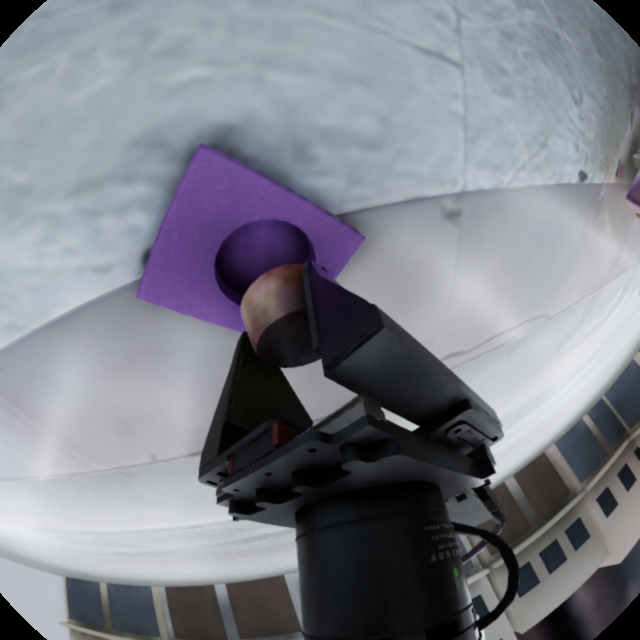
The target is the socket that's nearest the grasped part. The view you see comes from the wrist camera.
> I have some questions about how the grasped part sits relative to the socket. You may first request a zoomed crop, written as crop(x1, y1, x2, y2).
crop(180, 140, 430, 390)
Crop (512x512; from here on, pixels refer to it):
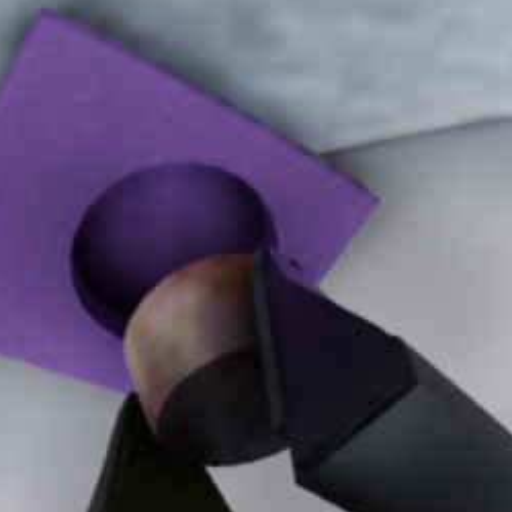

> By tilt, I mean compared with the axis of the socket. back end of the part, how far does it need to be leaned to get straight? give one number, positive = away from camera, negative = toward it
-10°

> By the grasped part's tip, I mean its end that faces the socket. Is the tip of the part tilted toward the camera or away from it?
toward

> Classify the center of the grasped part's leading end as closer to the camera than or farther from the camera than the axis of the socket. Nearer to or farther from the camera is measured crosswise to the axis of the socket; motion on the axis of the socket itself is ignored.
farther

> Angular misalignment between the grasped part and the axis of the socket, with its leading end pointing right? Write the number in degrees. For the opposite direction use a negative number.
0

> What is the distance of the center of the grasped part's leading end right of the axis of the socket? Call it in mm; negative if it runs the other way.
5.9
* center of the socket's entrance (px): [176, 261]
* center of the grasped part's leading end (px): [221, 328]
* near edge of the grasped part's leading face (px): [198, 257]
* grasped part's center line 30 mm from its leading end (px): [251, 411]
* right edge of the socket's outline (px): [276, 228]
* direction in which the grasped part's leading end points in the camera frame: [-0.32, -0.72, 0.61]
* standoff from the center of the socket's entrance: 9.6 mm
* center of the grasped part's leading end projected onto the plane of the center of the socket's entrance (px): [214, 310]
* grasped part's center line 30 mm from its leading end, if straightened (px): [247, 398]
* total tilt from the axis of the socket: 10 degrees
